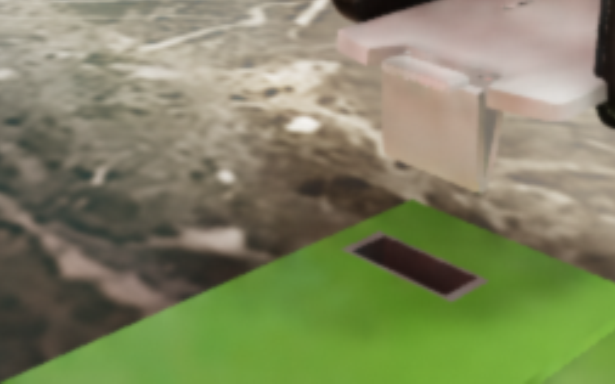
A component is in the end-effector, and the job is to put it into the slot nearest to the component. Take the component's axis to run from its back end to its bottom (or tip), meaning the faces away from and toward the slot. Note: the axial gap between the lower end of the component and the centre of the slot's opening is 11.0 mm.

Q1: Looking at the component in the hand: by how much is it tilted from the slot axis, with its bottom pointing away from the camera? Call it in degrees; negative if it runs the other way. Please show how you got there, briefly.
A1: If it were straight, the component would be seen about 68° from end-on
It's seen about 66° from end-on
Its back end leans 68 - 66 = 2° towards the camera, so its bottom points away from the camera
=> +2

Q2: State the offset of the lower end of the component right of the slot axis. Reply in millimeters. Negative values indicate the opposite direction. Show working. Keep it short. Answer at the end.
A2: Bottom at [435, 172], slot at [413, 264]
Gap along the axis ≈ 11.0 mm
Pushed straight in, it lands at [430, 298]
Its miss has a component of 18.4 px right
Scale that way ≈ 11.36 px/mm
Offset = 18.4 / 11.36 = 1.6 mm
=> +1.6

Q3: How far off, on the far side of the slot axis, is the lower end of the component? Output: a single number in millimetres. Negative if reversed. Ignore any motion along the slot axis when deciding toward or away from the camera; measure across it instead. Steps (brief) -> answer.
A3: Bottom at [435, 172], slot at [413, 264]
Gap along the axis ≈ 11.0 mm
Pushed straight in, it lands at [430, 298]
Its miss has a component of 33.5 px towards the camera
Scale that way ≈ 5.67 px/mm
Offset = 33.5 / 5.67 = 5.9 mm
=> -5.9

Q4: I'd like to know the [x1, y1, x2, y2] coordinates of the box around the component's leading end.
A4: [381, 151, 491, 196]

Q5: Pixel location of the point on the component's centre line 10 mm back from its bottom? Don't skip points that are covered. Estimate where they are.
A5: [440, 57]

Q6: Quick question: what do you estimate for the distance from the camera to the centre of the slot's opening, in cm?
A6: 10.9 cm

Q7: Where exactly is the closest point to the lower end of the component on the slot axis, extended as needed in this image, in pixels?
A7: [417, 145]
